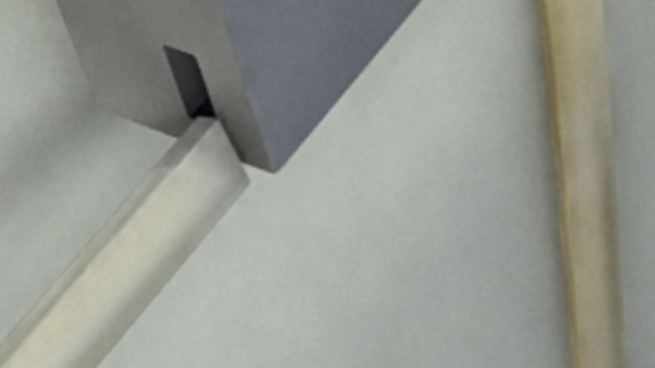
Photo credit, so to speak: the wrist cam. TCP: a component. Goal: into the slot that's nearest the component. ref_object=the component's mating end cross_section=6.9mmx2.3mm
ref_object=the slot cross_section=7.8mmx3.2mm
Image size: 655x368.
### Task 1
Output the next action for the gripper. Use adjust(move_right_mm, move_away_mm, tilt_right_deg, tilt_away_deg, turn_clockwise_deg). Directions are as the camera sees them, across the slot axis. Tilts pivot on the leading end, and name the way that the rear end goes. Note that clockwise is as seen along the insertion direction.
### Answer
adjust(-4.9, -2.2, 1, 4, 14)
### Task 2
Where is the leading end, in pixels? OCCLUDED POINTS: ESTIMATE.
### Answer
(224, 150)
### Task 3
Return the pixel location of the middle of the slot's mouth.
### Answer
(191, 87)
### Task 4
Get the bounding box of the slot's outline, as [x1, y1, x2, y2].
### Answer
[162, 44, 221, 129]
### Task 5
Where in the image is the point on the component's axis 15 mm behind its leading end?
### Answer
(106, 284)
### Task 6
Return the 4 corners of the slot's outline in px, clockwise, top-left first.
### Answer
(162, 44), (195, 55), (221, 129), (188, 117)
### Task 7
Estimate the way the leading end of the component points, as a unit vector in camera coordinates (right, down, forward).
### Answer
[0.59, -0.69, 0.42]
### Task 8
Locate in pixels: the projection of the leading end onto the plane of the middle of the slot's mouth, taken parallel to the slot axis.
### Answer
(232, 141)
